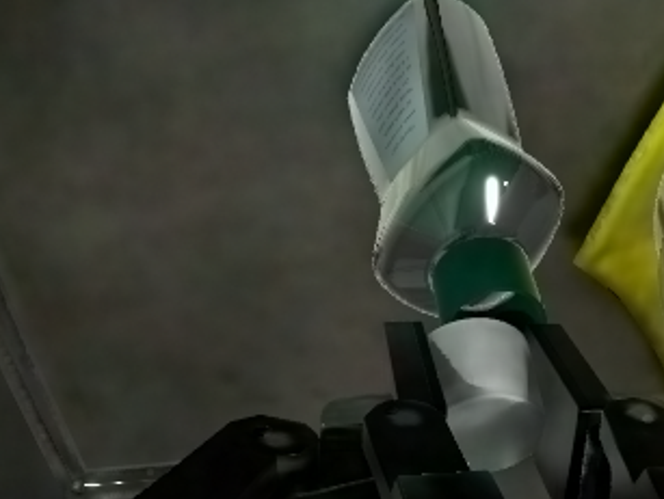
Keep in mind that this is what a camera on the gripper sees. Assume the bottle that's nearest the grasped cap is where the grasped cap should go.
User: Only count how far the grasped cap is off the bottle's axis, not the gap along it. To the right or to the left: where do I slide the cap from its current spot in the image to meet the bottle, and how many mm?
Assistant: To the right, 6.2 mm
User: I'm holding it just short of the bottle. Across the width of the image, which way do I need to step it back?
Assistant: To the right.
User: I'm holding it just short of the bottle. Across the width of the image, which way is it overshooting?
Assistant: To the left.
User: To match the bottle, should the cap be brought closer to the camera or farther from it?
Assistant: Closer
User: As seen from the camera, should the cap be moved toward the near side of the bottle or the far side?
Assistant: near
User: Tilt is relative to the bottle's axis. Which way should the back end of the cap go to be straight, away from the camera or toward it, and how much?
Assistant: Toward the camera, 4 degrees.
